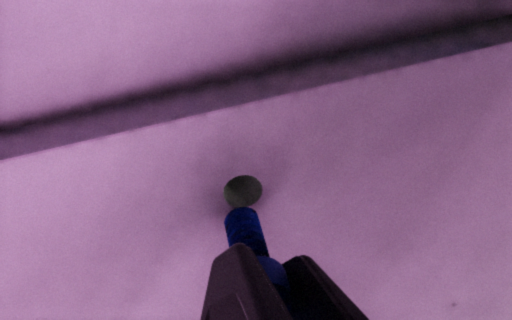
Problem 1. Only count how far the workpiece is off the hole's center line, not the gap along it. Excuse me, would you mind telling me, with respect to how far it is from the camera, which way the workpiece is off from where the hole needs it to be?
Too far from the camera

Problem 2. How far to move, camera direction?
5.1 mm toward the camera.

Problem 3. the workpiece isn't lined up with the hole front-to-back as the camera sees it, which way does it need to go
forward, toward the camera

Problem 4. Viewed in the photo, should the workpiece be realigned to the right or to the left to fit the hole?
Right

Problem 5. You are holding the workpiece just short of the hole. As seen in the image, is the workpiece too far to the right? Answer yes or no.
No
